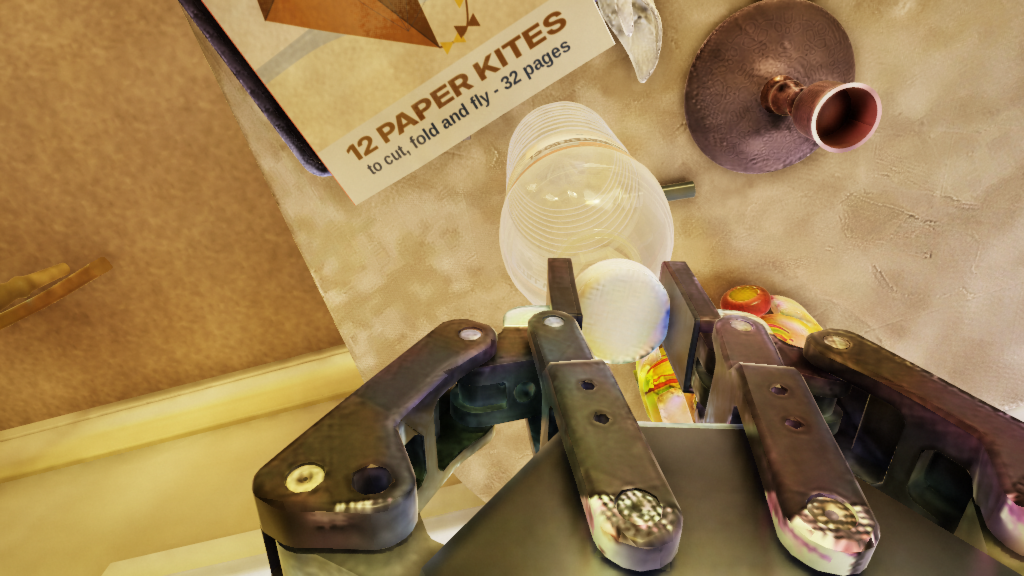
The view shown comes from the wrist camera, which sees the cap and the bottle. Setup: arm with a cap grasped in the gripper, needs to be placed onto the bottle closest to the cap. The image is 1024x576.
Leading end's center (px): [615, 306]
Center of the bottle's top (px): [601, 291]
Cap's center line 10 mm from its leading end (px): [620, 317]
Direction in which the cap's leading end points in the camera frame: [0.01, -0.29, 0.96]
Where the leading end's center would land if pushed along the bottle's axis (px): [610, 293]
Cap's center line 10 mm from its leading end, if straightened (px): [620, 323]
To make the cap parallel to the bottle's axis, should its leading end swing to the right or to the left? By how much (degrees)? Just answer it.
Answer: Right, 3 deg
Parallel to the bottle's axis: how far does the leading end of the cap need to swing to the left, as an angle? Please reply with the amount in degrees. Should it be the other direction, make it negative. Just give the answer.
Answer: -3
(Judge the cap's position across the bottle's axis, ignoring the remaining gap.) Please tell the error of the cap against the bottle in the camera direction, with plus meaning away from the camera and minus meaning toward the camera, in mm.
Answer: +1.9 mm
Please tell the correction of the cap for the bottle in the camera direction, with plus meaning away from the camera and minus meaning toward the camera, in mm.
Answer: -1.9 mm
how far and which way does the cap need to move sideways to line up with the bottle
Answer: 2.4 mm left
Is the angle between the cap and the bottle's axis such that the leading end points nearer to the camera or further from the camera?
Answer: Further
